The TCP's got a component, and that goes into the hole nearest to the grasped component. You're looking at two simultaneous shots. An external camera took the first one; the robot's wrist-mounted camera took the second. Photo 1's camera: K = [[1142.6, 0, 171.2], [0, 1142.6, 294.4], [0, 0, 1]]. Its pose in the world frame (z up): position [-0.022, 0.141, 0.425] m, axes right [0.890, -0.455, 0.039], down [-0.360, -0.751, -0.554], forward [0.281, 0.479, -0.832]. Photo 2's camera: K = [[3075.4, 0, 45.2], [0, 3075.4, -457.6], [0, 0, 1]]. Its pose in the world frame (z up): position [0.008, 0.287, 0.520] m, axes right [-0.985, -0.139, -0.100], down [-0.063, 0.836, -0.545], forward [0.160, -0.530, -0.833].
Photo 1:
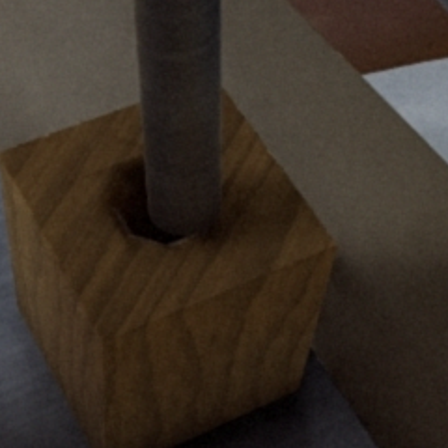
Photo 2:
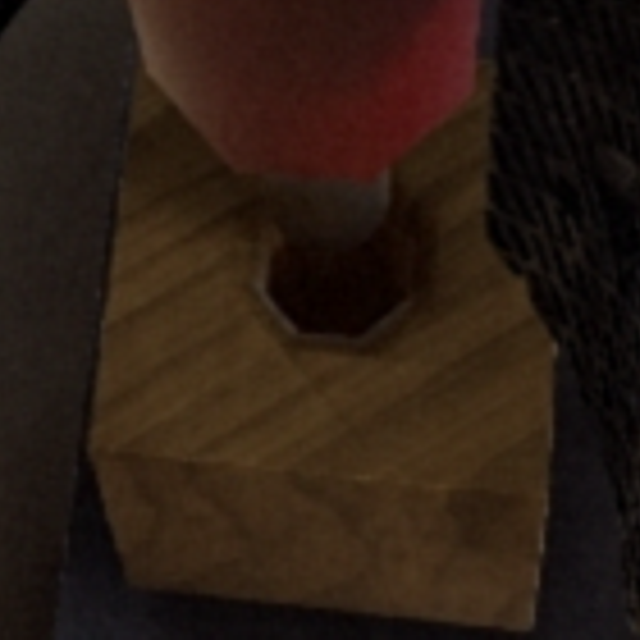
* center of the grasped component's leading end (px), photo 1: (185, 212)
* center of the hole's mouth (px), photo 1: (163, 197)
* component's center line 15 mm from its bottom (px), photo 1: (181, 112)
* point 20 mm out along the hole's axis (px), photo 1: (170, 75)
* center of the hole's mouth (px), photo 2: (334, 252)
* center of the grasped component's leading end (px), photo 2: (326, 192)
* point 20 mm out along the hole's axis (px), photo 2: (326, 138)
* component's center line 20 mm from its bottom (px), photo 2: (320, 115)
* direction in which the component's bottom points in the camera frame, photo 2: [0.10, 0.43, 0.90]
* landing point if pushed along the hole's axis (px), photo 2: (326, 198)
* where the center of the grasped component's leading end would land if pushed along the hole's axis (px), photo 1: (184, 217)
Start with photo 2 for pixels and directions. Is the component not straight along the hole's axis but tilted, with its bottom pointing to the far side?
yes
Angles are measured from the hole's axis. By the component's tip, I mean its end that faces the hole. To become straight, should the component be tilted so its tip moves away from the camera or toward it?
It should be tilted so its tip moves toward the camera.
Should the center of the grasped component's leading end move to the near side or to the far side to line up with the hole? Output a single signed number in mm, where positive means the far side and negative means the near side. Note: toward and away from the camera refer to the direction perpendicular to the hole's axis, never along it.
-3.8
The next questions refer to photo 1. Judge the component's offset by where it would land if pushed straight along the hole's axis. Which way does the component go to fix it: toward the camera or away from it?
Away from the camera, 2.8 mm.
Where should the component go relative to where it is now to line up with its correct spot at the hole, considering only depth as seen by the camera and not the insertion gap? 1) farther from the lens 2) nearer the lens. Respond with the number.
1
